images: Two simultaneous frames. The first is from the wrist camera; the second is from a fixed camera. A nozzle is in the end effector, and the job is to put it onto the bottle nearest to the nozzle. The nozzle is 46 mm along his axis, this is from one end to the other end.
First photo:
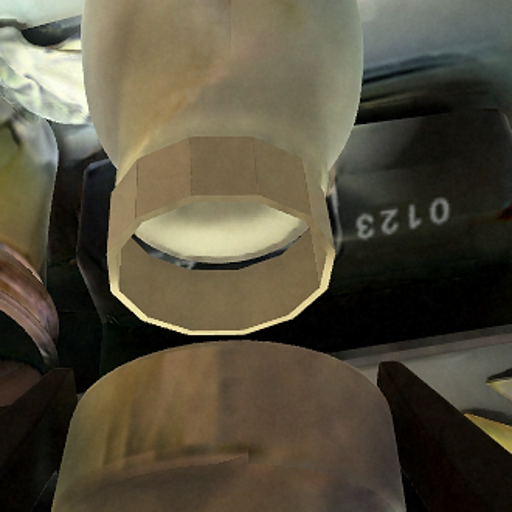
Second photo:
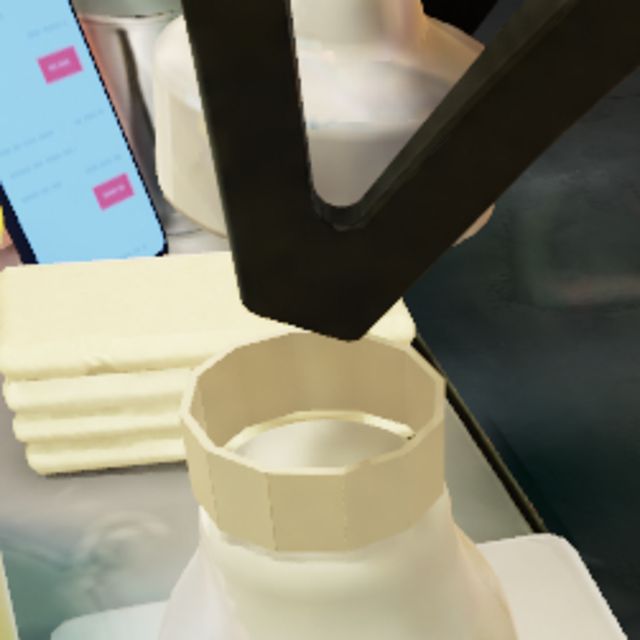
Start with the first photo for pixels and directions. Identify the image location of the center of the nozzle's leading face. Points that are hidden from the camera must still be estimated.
[230, 426]
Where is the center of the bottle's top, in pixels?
[220, 272]
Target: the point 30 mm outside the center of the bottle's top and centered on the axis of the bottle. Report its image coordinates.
[230, 437]
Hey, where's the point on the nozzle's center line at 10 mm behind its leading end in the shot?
[232, 494]
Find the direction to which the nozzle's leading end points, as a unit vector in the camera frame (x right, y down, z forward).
[-0.02, -0.66, 0.75]
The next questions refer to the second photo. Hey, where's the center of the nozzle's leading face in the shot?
[327, 192]
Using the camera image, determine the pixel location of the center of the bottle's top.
[314, 395]
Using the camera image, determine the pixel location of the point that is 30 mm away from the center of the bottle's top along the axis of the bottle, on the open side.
[297, 194]
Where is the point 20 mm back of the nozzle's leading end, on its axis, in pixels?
[332, 23]
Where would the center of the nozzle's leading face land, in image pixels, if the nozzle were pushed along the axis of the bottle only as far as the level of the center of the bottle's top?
[341, 395]
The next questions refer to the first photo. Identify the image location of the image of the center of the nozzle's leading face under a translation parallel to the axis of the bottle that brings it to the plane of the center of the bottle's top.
[220, 257]
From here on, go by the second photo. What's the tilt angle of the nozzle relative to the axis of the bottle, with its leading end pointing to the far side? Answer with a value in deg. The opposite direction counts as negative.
-1
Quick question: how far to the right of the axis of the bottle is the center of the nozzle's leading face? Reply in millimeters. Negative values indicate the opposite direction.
3.9
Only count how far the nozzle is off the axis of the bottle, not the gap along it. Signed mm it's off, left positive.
-3.9 mm
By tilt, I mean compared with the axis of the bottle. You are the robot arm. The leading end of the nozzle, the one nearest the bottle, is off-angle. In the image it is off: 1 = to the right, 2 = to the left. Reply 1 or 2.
2
